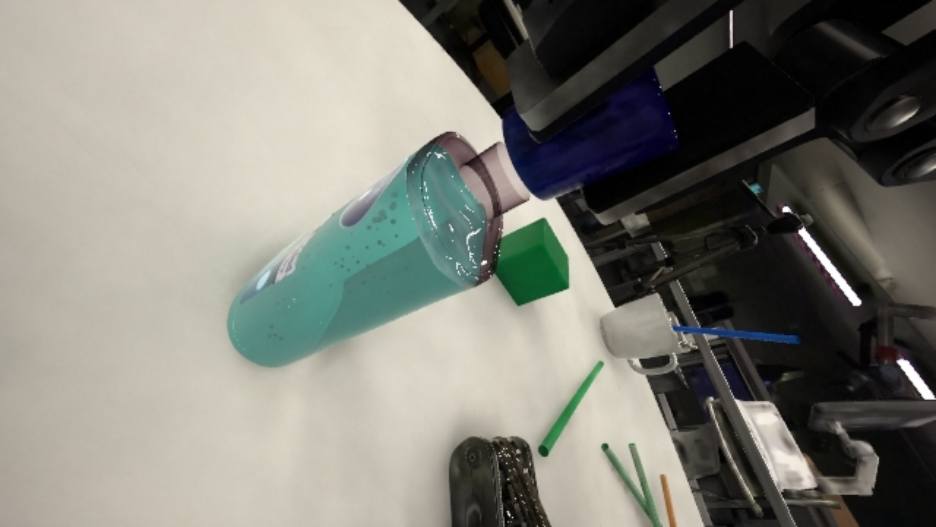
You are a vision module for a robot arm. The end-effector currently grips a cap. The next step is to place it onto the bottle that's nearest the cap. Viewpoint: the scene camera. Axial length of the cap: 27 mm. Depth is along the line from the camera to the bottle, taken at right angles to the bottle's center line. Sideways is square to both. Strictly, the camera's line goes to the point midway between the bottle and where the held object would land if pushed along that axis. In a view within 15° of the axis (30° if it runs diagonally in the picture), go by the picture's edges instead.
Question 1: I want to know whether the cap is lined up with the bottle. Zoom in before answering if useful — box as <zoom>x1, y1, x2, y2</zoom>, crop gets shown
<zoom>380, 0, 690, 310</zoom>
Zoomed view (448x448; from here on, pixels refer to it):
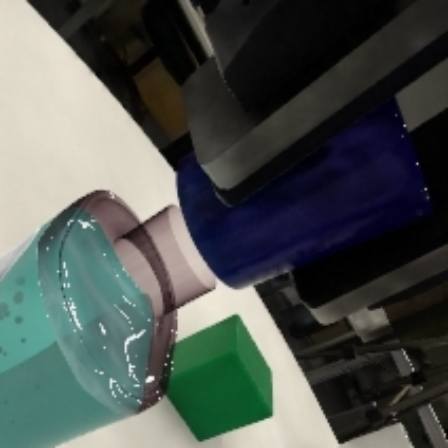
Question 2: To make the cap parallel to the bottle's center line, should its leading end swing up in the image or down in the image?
down
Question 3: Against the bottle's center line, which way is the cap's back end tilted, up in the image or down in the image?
down
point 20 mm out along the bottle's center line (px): (248, 215)
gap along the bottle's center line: 15 mm
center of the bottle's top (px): (140, 278)
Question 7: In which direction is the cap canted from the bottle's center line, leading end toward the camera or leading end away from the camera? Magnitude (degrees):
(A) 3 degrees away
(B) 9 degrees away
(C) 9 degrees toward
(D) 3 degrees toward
B
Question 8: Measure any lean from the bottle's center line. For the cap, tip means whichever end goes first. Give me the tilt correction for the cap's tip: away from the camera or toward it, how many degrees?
Toward the camera, 9°
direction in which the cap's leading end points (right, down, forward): [-0.76, 0.26, 0.60]
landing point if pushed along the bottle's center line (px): (139, 269)
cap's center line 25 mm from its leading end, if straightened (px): (383, 125)
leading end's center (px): (215, 224)
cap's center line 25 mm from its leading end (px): (388, 133)
